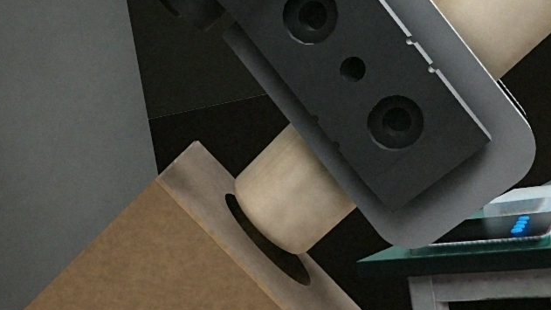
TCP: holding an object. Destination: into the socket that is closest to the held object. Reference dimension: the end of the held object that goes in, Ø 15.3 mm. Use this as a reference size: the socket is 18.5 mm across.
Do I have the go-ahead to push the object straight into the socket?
Not yet. Swing the object's rear end 6° away from the camera, pivoting on its leading end. Move the object 2.3 mm down in the image and 1.8 mm away from the camera. Then guide it straight in.
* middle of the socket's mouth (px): (268, 239)
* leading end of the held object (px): (265, 220)
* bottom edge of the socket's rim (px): (310, 284)
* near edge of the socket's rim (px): (258, 248)
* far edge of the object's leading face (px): (275, 211)
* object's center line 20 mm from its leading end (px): (366, 124)
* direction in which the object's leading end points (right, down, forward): [-0.66, 0.63, 0.40]
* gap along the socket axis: 2.0 mm
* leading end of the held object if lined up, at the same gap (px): (277, 230)
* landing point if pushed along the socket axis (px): (255, 229)
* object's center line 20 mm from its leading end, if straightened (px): (368, 124)
